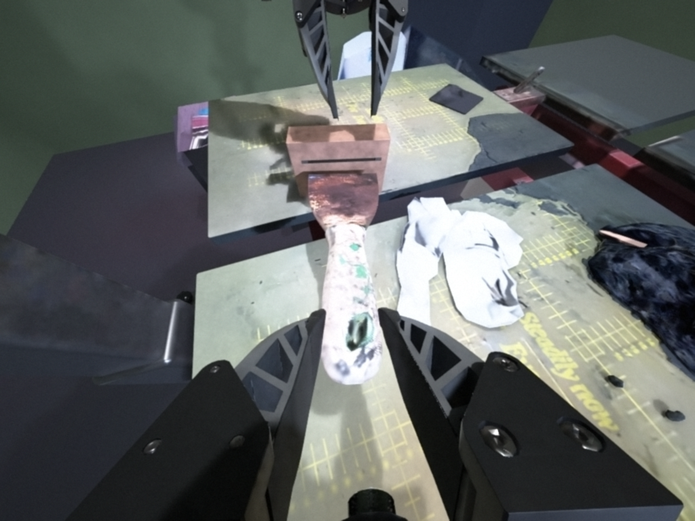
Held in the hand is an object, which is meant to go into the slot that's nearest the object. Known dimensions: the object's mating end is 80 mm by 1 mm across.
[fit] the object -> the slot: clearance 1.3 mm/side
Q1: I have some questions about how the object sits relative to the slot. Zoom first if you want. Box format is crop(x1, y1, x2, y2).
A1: crop(200, 40, 570, 410)
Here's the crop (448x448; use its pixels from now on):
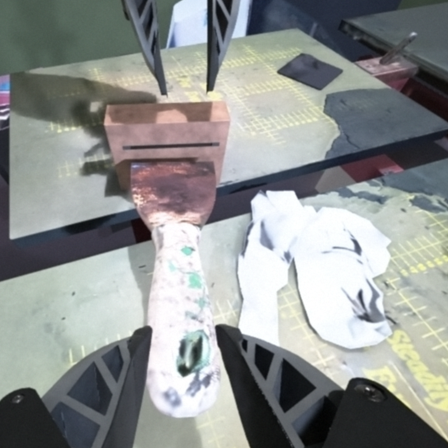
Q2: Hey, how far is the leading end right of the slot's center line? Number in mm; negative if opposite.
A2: 0.1
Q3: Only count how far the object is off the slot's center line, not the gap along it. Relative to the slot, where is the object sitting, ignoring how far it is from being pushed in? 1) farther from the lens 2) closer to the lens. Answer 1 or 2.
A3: 1
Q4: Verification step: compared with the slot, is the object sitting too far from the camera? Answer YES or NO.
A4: YES
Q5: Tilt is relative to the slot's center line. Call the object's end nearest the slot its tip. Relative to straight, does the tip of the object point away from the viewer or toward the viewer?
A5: away
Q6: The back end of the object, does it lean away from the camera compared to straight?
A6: No
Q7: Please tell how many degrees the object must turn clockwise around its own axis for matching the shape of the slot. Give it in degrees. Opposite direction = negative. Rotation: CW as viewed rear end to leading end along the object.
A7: -1
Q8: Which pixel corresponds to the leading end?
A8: (172, 162)
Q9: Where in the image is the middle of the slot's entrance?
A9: (171, 146)
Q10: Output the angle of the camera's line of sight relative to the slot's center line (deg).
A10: 34
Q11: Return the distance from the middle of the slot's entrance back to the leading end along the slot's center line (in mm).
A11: 20.9
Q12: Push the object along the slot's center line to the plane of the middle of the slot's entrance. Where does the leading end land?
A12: (171, 149)
